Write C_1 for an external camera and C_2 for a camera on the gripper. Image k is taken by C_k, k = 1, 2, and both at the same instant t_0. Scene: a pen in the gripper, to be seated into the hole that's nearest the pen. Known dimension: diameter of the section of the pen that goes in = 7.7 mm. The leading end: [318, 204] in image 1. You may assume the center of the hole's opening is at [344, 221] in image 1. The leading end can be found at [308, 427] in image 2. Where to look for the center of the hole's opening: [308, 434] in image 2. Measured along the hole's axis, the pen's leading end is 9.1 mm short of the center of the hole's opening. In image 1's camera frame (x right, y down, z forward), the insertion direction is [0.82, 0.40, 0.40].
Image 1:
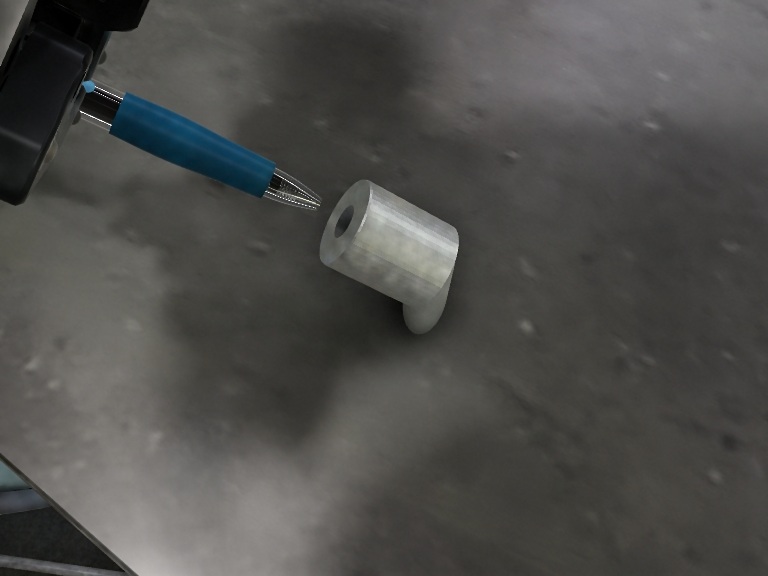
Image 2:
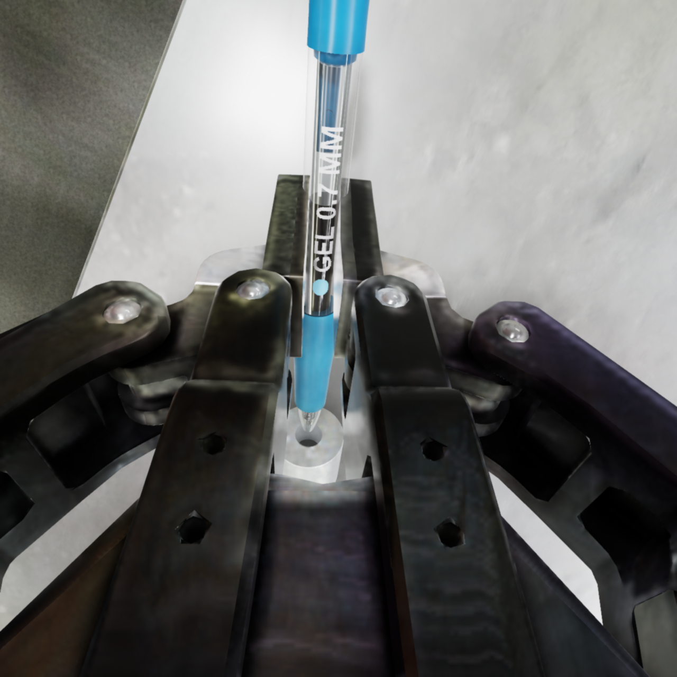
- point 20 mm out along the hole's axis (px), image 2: [310, 404]
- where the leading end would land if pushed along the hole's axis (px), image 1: [348, 219]
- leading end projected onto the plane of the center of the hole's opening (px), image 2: [307, 440]

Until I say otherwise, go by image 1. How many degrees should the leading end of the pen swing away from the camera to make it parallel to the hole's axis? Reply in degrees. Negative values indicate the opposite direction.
+6
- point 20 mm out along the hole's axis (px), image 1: [278, 187]
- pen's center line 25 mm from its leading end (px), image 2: [311, 378]

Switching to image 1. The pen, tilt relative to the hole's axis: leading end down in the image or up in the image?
up

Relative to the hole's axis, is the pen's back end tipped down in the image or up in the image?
down
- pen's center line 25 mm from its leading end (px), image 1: [229, 163]

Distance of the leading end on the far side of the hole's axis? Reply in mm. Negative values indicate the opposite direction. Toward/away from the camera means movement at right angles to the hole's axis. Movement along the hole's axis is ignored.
-2.3

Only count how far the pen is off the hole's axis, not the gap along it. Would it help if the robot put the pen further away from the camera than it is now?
Yes

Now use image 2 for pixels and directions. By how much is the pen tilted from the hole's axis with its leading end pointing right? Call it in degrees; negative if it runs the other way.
-1
